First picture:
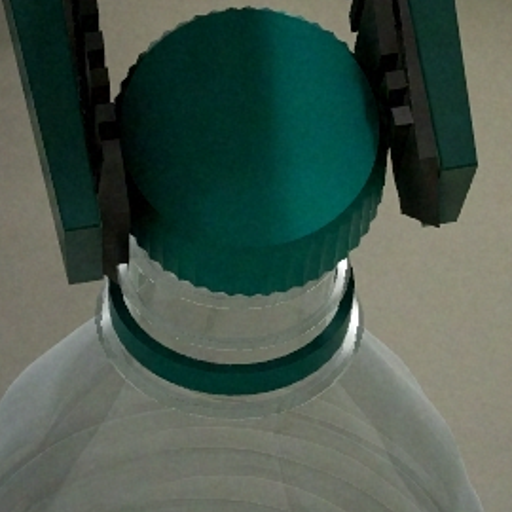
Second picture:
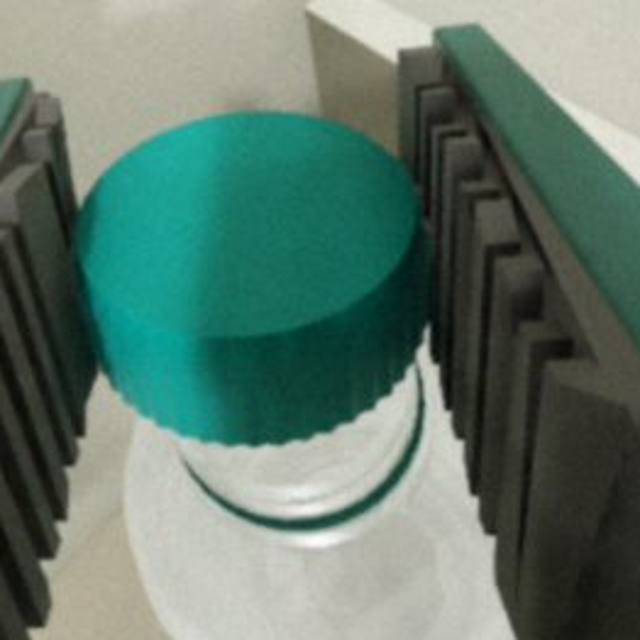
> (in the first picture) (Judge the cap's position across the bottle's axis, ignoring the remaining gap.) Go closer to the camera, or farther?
Farther.
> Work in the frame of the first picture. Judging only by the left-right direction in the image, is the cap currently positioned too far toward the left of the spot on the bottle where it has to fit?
No
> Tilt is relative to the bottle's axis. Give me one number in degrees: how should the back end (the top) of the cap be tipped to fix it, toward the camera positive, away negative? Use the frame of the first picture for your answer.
-21°
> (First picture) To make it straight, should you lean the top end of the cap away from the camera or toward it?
away
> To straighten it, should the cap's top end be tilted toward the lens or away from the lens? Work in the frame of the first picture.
Away from the lens, 21 degrees.
